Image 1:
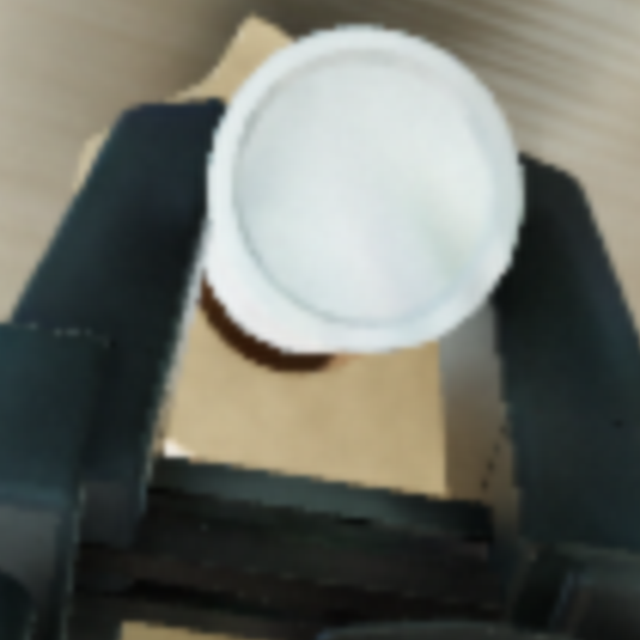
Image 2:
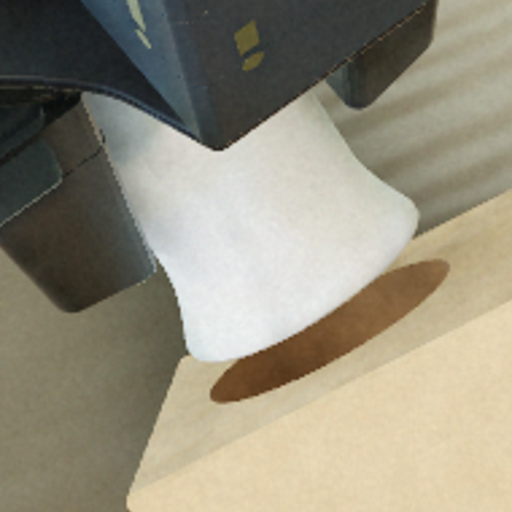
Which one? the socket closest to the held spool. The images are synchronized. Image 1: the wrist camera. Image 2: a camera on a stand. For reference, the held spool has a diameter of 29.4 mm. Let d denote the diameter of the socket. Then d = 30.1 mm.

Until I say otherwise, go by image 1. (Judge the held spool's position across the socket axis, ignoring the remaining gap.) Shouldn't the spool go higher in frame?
No

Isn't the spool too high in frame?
Yes

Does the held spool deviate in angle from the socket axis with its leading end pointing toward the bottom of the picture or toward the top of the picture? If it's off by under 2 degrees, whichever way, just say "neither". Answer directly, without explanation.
Up

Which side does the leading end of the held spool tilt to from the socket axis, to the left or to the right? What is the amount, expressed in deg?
Right, 5 degrees

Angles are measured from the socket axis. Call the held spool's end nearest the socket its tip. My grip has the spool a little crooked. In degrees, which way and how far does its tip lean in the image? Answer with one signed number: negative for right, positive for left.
-5°
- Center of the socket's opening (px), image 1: (300, 250)
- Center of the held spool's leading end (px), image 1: (314, 230)
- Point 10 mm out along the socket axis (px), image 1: (314, 239)
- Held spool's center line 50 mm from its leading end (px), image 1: (364, 185)
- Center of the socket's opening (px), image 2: (329, 330)
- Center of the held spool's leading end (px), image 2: (306, 284)
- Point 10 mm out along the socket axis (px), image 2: (285, 252)
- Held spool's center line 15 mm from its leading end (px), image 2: (233, 172)
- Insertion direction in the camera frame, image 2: [0.48, 0.85, 0.24]
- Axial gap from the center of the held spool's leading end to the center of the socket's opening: 5.4 mm
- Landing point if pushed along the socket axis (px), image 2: (329, 326)
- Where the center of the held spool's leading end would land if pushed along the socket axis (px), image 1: (307, 236)
